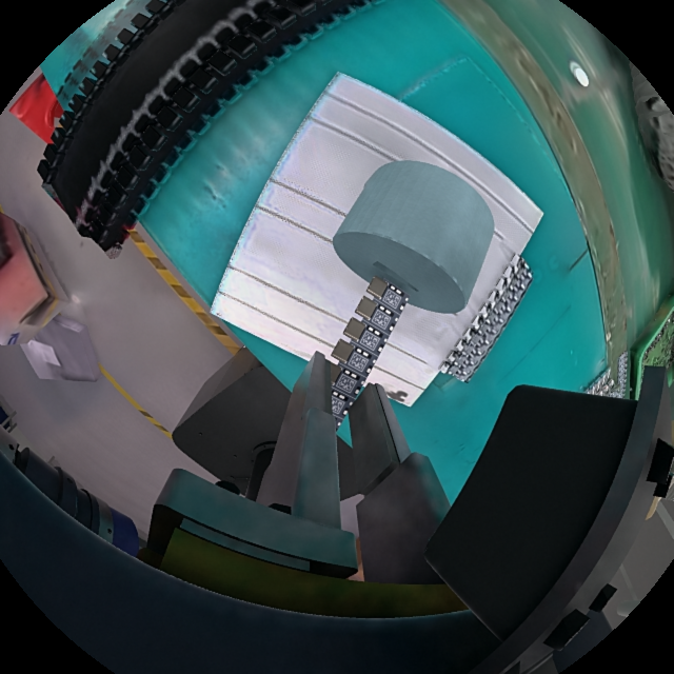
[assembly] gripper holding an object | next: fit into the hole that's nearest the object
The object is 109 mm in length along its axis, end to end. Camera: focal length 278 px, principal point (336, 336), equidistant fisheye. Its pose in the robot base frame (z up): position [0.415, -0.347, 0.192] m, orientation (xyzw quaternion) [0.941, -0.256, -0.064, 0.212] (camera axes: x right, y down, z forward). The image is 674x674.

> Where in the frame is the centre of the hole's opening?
(397, 277)
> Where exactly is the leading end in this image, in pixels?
(393, 284)
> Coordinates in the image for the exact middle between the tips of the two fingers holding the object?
(339, 386)
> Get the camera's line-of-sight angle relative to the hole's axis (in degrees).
70.4 degrees
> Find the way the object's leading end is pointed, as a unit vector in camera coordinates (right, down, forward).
[0.47, -0.88, 0.06]
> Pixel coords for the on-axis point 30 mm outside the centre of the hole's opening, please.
(365, 337)
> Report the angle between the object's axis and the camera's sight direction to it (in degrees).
71.6 degrees
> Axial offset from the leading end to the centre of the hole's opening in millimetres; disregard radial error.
1.6 mm
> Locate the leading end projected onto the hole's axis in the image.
(395, 280)
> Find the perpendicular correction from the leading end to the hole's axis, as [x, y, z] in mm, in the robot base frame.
[1.4, 3.3, 5.8]
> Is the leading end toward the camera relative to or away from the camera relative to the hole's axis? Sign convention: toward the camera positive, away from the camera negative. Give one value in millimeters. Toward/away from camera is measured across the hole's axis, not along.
-6.8
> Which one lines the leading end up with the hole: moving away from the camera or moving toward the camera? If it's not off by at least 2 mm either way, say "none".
toward
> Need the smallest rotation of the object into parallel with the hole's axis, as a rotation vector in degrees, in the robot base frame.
[0, 0, 0]
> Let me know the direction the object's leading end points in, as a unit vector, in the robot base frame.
[0.79, 0.42, -0.44]
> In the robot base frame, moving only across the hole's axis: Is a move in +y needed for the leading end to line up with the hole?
yes
